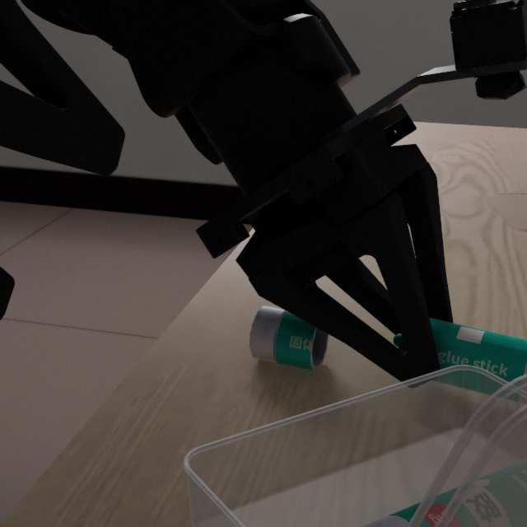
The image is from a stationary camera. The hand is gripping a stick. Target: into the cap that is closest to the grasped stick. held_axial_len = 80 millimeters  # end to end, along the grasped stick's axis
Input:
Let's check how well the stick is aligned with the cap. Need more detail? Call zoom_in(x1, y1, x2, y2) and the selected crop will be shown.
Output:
zoom_in(207, 170, 527, 490)
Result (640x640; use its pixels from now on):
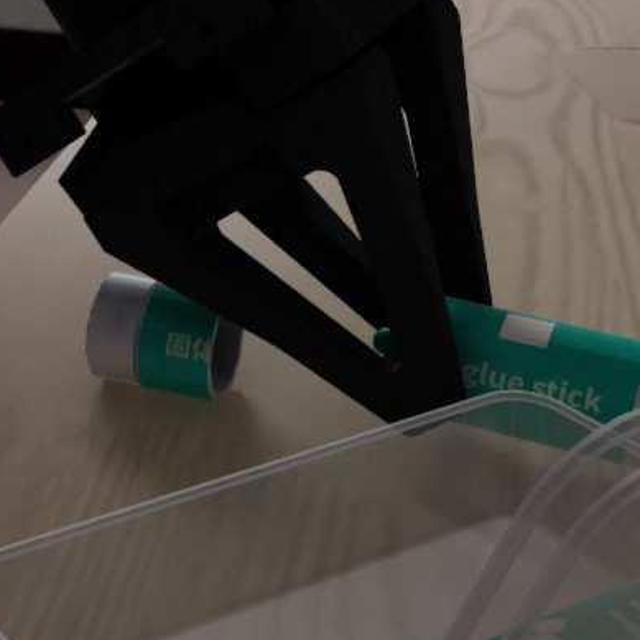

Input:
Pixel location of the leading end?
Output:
(372, 338)

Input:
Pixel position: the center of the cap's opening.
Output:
(226, 346)

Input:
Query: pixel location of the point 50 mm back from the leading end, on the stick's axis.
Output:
(613, 394)

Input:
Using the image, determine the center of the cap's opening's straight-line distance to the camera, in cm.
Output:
38.2 cm

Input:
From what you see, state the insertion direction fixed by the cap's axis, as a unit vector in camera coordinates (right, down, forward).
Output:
[-0.93, -0.14, 0.35]

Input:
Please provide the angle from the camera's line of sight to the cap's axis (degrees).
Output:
74.1°

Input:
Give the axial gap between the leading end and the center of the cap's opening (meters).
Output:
0.032 m

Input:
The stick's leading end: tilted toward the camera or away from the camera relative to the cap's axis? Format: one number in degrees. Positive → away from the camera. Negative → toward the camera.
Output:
0.3

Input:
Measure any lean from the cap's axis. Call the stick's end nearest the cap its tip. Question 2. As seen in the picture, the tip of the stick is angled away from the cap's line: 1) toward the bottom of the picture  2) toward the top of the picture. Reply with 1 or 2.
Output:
2
